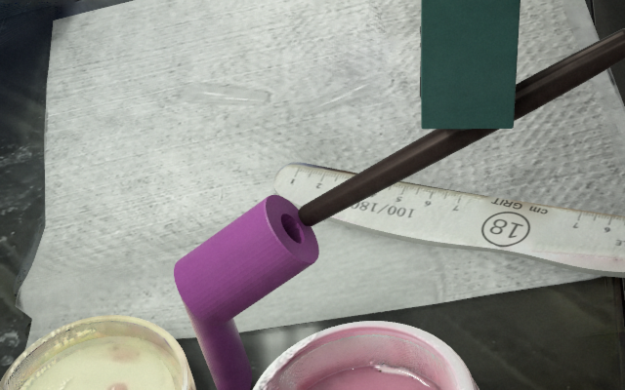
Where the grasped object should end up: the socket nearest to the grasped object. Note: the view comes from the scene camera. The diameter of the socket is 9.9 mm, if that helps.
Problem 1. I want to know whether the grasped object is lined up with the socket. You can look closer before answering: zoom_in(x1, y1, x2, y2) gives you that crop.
zoom_in(260, 150, 400, 290)
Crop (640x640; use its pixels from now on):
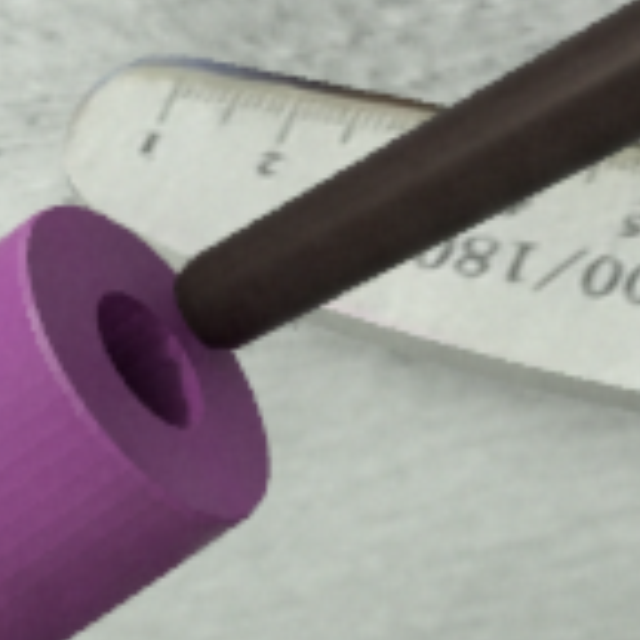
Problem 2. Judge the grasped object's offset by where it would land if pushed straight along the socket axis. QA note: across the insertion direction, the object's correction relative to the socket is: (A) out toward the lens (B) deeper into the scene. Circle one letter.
A
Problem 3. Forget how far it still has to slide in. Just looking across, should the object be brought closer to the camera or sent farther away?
closer
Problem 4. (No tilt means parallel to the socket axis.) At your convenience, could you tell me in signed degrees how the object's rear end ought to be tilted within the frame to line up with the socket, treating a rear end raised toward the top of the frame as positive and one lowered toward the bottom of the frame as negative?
+6°
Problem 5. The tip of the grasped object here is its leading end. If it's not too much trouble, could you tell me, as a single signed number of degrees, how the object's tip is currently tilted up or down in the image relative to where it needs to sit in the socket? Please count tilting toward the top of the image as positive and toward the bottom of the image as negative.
+6°
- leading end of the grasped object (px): (191, 316)
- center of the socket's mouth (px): (150, 359)
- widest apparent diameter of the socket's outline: 160 px
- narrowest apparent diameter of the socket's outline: 68 px
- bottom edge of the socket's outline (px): (195, 426)
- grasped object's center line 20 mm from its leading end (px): (448, 175)
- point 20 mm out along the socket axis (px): (392, 190)
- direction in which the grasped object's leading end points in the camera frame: [-0.81, 0.45, 0.39]
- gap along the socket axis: 0.2 mm
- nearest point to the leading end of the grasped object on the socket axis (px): (151, 358)
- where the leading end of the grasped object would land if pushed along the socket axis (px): (189, 317)
